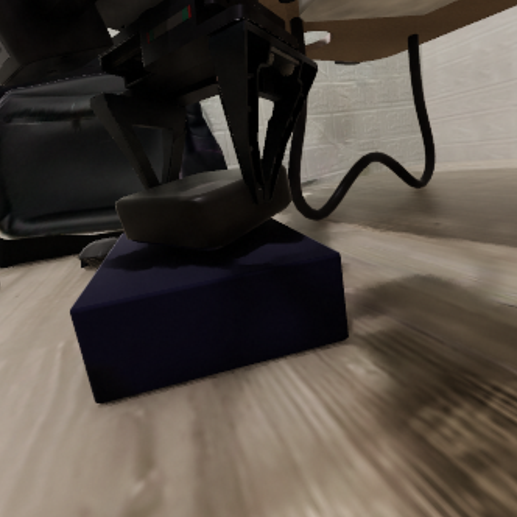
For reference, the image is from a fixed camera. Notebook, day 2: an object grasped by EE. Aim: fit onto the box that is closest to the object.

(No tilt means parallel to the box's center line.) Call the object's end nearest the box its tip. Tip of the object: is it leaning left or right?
Right.

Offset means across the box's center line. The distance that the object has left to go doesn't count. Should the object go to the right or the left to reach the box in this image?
The left

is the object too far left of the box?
no

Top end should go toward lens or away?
away

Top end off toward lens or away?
toward

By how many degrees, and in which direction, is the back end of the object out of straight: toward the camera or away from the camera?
4°, toward the camera
